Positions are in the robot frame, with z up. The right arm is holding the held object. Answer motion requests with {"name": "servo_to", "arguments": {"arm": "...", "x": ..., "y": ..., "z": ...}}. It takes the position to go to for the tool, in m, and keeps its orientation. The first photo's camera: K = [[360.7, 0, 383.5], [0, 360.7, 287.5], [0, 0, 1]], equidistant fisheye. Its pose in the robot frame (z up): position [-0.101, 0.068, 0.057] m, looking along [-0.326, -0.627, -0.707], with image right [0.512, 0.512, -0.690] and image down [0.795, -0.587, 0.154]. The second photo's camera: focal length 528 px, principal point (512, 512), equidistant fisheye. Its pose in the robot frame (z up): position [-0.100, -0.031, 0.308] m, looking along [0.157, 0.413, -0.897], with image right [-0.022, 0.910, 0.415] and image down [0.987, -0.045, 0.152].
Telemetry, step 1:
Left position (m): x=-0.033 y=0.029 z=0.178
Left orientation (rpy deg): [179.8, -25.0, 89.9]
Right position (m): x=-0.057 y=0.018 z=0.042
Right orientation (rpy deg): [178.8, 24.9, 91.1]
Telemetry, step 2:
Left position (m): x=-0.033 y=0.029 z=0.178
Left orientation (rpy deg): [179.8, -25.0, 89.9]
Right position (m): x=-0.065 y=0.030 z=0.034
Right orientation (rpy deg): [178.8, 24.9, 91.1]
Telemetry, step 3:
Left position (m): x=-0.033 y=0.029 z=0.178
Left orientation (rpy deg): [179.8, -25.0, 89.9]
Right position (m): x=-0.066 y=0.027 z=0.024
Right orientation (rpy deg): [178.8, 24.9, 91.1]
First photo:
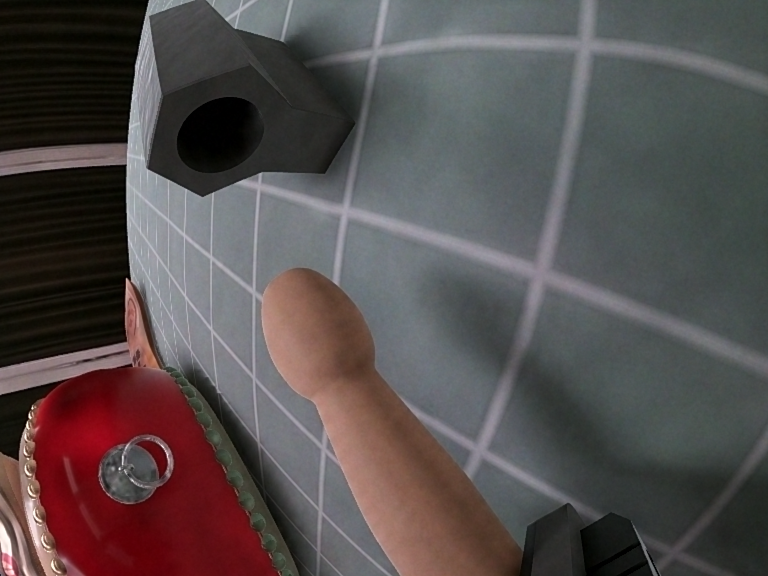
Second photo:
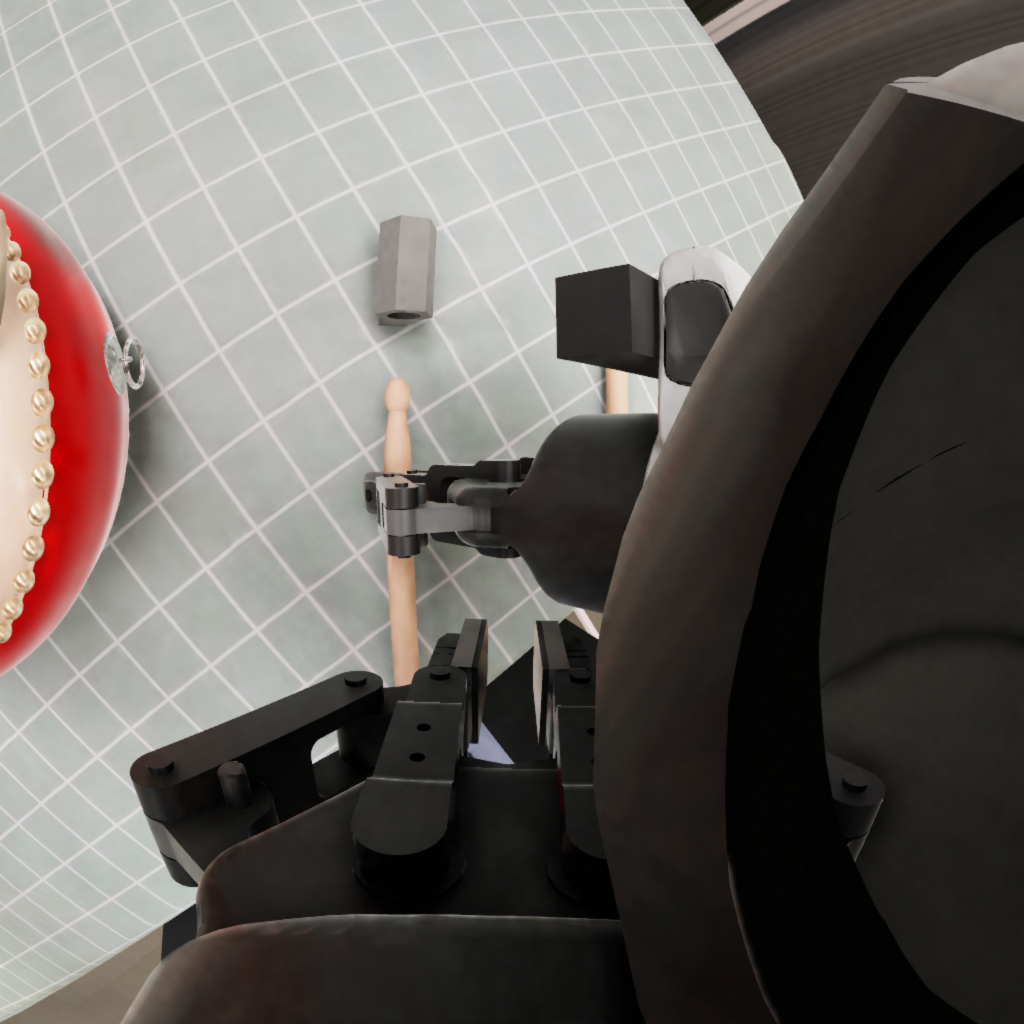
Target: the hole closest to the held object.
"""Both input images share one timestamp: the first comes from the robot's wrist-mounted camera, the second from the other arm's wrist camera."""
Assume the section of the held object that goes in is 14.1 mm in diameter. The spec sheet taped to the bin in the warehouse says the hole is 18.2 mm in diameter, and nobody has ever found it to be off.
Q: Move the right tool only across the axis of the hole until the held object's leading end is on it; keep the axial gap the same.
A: {"name": "servo_to", "arguments": {"arm": "right", "x": -0.066, "y": 0.029, "z": 0.025}}

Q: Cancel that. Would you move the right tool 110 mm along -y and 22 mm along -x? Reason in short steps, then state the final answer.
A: Now at x=-0.066 y=0.027 z=0.024
Move by x=-0.022 y=-0.110 z=0.000
x: -0.066 - 0.022 = -0.088
y: 0.027 - 0.110 = -0.083
z: 0.024 + 0.000 = 0.024
Answer: {"name": "servo_to", "arguments": {"arm": "right", "x": -0.088, "y": -0.083, "z": 0.024}}
